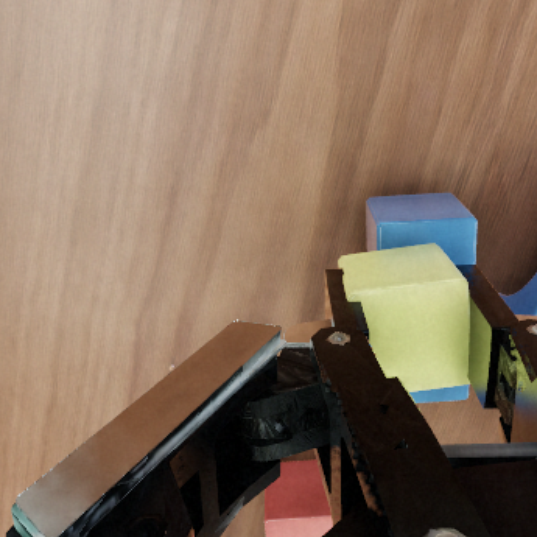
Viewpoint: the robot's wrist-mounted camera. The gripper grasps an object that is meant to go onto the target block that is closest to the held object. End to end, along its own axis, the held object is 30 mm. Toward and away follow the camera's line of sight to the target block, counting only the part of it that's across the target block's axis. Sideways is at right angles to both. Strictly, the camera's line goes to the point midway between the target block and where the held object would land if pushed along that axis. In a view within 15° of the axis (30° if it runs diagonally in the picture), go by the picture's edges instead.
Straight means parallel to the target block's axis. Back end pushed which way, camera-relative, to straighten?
Away from the camera.
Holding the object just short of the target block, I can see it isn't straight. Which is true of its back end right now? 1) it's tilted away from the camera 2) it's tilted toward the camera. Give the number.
2
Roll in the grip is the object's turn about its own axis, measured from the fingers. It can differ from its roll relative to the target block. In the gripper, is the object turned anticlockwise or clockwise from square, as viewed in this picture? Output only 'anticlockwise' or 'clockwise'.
anticlockwise
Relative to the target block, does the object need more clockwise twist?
Yes.
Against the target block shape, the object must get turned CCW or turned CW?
CW
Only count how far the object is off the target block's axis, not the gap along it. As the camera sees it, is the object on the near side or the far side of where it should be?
the near side
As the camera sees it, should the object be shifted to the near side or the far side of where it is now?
the far side
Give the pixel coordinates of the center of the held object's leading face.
(392, 295)
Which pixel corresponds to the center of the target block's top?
(426, 317)
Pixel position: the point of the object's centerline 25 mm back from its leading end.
(410, 331)
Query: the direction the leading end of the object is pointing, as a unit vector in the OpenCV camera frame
[-0.01, -0.30, 0.95]
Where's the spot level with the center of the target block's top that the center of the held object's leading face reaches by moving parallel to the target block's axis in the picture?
(392, 293)
